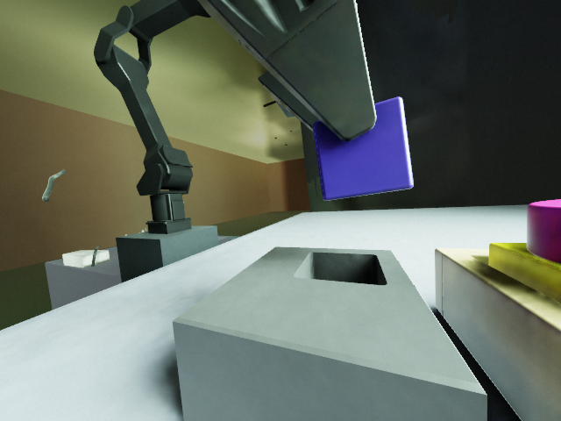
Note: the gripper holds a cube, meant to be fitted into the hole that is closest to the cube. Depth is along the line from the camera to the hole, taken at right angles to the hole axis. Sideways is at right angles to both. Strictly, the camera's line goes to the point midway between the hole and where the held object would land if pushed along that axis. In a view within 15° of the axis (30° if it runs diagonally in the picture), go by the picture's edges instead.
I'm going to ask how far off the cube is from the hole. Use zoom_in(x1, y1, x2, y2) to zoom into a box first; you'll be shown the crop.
zoom_in(230, 70, 490, 330)
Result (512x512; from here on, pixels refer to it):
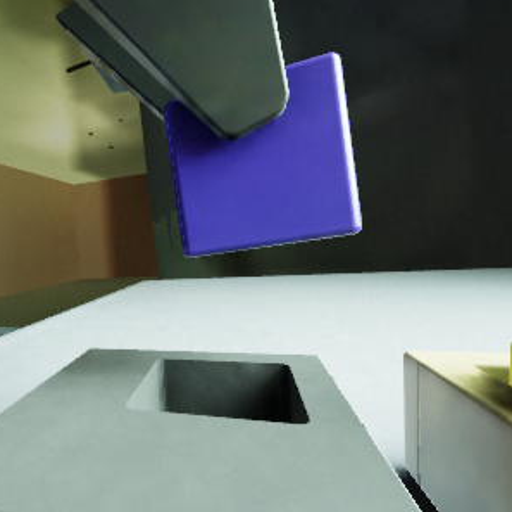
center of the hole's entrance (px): (215, 383)
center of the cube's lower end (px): (262, 246)
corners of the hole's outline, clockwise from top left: (157, 358), (288, 363), (312, 425), (122, 408)
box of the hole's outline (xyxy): [122, 358, 312, 425]
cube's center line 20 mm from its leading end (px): (249, 151)
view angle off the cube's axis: 90 degrees
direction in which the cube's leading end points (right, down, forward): [0.14, 0.99, 0.02]
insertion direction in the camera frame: [0.07, 0.99, 0.07]
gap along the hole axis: 27 mm
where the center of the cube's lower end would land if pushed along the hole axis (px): (267, 371)
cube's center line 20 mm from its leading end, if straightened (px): (258, 149)
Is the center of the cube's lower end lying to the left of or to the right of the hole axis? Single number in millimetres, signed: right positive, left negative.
+10
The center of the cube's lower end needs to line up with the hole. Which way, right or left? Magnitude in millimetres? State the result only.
left, 10 mm
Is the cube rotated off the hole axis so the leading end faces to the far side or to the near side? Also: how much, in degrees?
near side, 1 degree
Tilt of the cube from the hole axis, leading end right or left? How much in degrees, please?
right, 5 degrees
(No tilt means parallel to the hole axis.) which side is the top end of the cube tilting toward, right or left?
left
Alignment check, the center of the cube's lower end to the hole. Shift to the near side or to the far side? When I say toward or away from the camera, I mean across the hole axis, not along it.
near side
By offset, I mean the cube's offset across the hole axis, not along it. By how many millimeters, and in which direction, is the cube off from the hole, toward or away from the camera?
9 mm away from the camera
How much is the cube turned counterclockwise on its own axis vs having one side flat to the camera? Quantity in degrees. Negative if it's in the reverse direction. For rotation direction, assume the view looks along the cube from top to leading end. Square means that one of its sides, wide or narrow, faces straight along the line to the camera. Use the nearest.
+2
